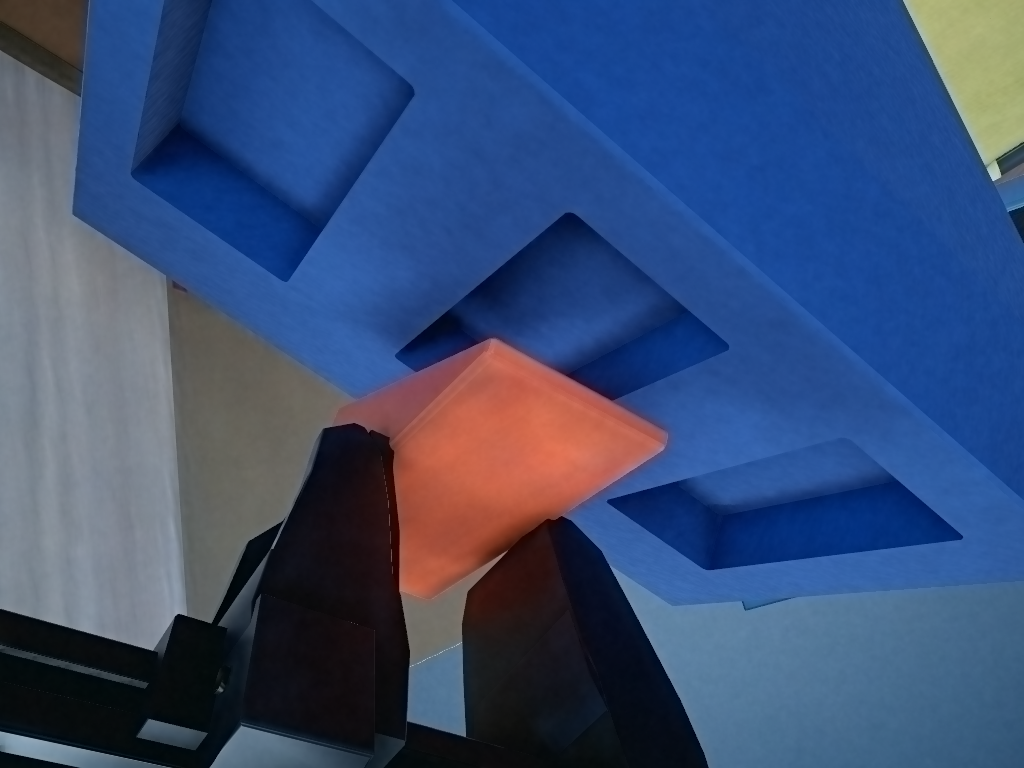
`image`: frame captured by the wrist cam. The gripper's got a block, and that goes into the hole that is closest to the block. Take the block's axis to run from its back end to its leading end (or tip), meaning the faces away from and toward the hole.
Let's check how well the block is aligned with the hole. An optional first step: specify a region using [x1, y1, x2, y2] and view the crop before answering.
[280, 130, 860, 710]
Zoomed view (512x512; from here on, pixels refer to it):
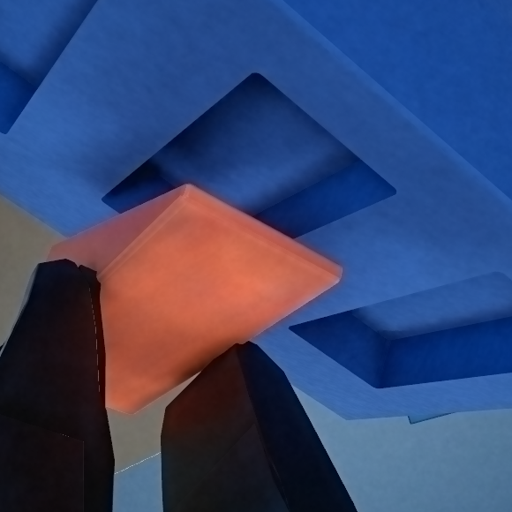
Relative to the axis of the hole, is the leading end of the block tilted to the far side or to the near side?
near side
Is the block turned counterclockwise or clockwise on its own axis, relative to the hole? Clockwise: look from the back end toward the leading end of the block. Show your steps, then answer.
Across its leading end, its midline runs from (104,218) to (242,284)
Matched to the hole, that would run from (103,218) to (244,283)
So it's rolled about 2° clockwise
=> clockwise
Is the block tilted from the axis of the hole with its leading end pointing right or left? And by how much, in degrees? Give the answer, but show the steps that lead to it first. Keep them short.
Leading end at (177,252)
20 mm back along its center line: (141,362)
If it were straight, that would be at (128,352)
The difference has a component of 15.1 px right
At about 6.12 px/mm, that's 15.1 / 6.12 = 2.5 mm
Its back end leans asin(2.5 / 20) = 7° that way, so its leading end points left
=> 7° left
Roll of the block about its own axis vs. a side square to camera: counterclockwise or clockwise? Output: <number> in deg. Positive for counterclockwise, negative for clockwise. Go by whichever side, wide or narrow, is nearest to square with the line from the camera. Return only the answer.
-24
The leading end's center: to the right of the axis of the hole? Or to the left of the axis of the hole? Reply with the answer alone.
left
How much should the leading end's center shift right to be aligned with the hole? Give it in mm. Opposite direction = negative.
3.9
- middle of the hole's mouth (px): (227,196)
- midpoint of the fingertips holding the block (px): (130,349)
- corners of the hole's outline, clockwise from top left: (99,199), (255,70), (402,191), (209,275)
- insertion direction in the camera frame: [0.37, -0.78, 0.51]
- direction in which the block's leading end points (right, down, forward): [0.28, -0.89, 0.35]
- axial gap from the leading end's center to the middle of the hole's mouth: 15.0 mm
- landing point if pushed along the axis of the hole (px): (207,188)
